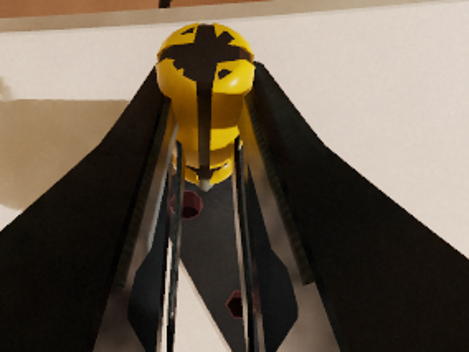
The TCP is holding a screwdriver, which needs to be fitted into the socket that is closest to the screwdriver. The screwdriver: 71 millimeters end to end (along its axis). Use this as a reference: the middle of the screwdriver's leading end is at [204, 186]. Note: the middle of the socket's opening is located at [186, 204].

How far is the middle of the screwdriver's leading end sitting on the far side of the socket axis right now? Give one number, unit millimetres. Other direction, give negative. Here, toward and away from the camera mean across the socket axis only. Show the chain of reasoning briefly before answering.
Leading end at [204, 186], socket at [186, 204]
Gap along the axis ≈ 1.7 mm
Pushed straight in, it lands at [204, 188]
Its miss has a component of 15.9 px farther from the camera
Scale that way ≈ 3.04 px/mm
Offset = 15.9 / 3.04 = 5.2 mm
Final answer: +5.2

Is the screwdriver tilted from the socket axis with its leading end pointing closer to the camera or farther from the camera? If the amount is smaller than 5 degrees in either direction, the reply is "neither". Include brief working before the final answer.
Leading end at [204, 186]
50 mm back along its center line: [203, 111]
If it were straight, that would be at [205, 104]
The difference has a component of 6.9 px closer to the camera
At about 4.1 px/mm, that's 6.9 / 4.1 = 1.7 mm
Its tail end leans asin(1.7 / 50) = 2° that way, so its leading end points farther from the camera
Final answer: neither
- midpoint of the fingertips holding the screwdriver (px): [204, 87]
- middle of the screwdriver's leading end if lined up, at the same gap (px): [186, 202]
